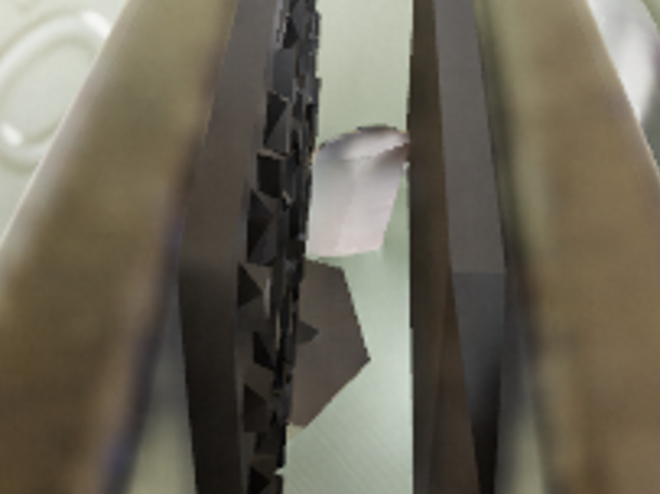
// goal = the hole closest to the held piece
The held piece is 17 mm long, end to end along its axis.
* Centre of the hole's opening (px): (276, 333)
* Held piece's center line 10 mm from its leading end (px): (353, 184)
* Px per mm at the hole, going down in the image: 10.5
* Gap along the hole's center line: 16.5 mm
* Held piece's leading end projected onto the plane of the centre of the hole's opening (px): (298, 298)

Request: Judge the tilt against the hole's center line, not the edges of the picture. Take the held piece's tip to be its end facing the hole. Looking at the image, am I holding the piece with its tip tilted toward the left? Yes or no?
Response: No

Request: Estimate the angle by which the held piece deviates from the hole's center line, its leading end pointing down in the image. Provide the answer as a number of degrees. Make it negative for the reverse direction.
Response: 13

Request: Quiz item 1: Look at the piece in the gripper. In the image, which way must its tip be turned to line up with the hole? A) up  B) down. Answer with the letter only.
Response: A

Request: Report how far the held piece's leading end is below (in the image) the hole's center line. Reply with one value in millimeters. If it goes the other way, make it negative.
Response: -3.5

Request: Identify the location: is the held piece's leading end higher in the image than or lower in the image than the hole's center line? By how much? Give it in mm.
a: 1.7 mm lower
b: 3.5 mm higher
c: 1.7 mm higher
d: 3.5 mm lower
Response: b
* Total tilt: 14 degrees
